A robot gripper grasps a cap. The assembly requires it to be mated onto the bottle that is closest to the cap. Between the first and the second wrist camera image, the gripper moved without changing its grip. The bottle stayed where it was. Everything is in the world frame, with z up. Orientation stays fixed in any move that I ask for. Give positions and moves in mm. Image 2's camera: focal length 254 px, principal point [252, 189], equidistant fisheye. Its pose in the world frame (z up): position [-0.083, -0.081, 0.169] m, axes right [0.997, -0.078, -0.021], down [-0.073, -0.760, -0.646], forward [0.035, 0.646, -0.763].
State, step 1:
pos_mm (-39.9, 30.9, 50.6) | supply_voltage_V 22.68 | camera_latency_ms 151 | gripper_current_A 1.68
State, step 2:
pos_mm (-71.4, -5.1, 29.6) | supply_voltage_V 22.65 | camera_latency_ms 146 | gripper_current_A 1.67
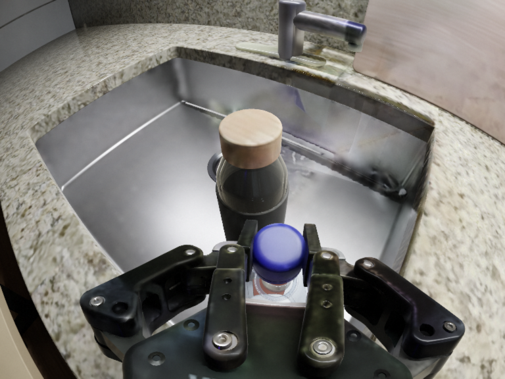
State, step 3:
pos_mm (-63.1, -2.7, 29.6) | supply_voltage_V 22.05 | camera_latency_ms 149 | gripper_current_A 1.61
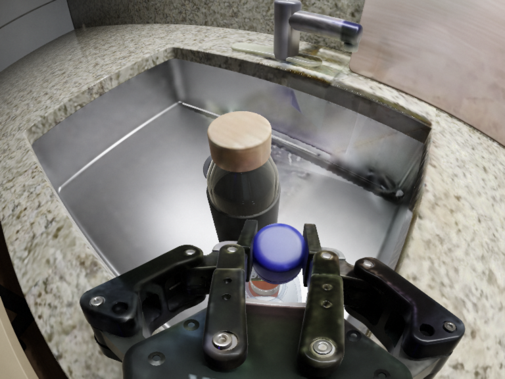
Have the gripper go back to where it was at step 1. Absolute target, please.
(-39.9, 30.9, 50.6)
